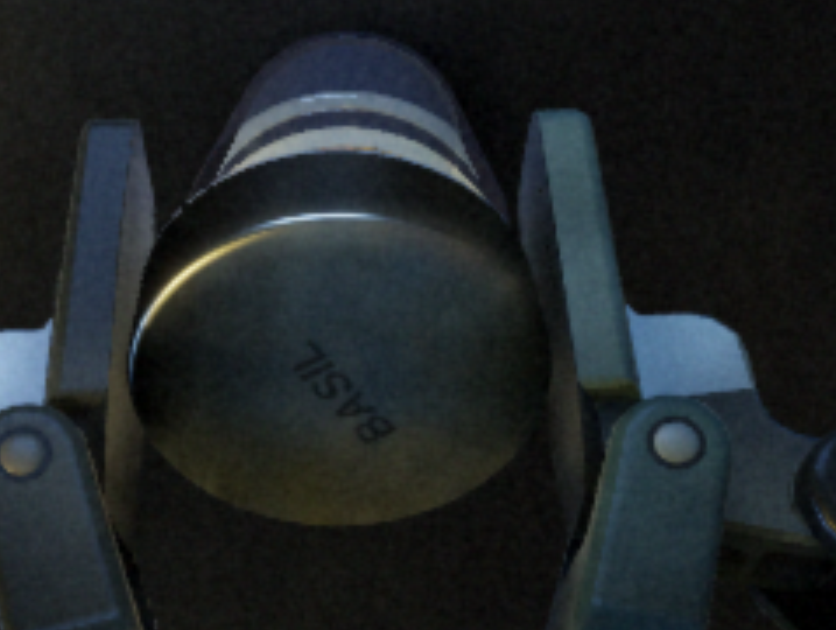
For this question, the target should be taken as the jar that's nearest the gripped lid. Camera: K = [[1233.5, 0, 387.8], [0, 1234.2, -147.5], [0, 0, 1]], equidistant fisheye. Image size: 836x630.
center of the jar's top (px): (346, 257)
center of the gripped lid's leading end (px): (337, 312)
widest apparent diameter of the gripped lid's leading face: 393 px
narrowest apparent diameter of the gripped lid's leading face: 301 px
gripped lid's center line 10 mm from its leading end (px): (339, 369)
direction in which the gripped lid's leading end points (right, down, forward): [-0.05, -0.30, 0.95]
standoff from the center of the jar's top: 20.8 mm

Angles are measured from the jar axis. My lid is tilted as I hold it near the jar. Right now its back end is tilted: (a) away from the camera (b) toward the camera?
a

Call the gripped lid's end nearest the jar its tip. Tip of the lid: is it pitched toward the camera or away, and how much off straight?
Toward, 19°
